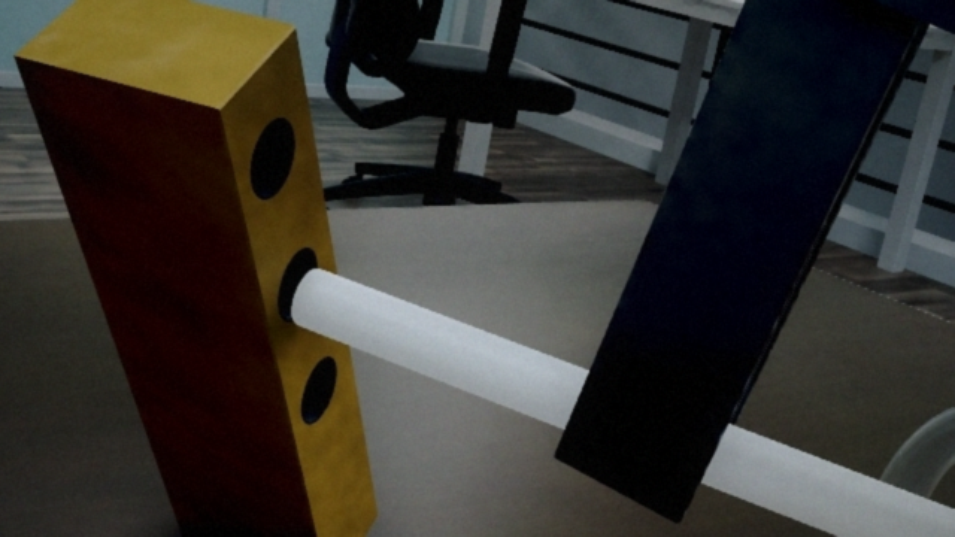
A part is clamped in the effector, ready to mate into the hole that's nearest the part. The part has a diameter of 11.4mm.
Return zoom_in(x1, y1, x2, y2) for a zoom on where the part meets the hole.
zoom_in(240, 160, 570, 490)
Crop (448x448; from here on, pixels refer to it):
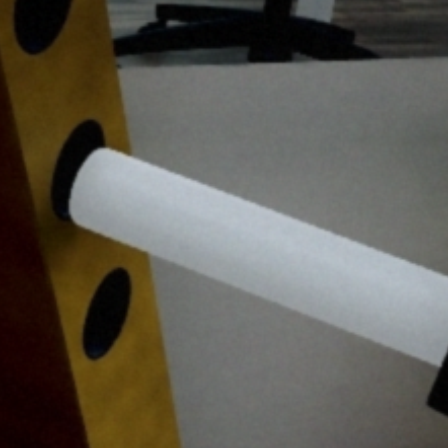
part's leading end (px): (88,184)
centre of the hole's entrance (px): (78,170)
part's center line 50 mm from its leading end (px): (417,311)
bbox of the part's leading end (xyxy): [66, 145, 109, 223]
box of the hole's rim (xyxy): [53, 124, 102, 215]
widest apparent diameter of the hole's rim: 96 px
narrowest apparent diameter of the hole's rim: 42 px
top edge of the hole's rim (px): (93,124)
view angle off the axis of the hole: 64 degrees
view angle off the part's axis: 66 degrees
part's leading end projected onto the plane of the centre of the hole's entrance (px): (76,181)
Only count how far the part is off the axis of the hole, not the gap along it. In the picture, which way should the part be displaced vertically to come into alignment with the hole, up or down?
Up
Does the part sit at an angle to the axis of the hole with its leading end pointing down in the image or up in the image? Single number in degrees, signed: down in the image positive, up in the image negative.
-4
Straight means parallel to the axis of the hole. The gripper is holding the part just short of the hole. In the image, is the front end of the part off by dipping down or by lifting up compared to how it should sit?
up
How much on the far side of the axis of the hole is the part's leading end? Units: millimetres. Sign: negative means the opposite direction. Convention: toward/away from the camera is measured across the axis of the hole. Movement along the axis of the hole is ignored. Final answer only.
+0.4
